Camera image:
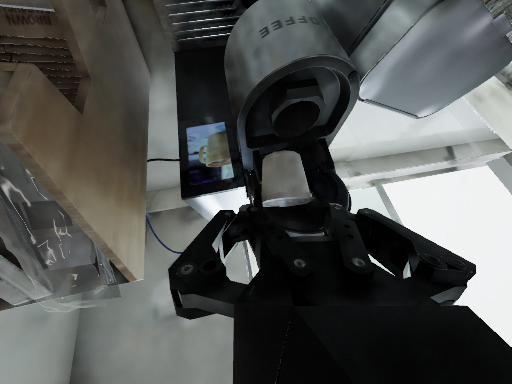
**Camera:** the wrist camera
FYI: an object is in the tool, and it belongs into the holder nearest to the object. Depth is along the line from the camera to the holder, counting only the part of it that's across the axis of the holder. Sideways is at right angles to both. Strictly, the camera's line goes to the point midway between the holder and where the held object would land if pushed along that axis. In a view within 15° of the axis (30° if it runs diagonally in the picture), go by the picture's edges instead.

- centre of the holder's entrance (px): (296, 120)
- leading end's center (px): (281, 158)
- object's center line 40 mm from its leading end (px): (285, 198)
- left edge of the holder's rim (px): (274, 129)
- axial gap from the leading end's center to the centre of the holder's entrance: 32.4 mm
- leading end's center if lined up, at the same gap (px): (306, 146)
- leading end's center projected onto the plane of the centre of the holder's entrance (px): (273, 133)
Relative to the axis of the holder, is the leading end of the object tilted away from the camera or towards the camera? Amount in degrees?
towards, 5 degrees
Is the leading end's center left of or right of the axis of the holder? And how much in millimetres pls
left, 25.7 mm
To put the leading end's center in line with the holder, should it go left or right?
right
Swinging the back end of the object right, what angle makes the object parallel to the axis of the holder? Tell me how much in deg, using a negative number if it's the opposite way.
11
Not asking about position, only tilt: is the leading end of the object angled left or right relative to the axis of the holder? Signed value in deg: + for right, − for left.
11
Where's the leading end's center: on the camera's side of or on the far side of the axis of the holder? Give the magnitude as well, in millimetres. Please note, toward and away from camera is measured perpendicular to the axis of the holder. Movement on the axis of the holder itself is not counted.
far side, 3.9 mm
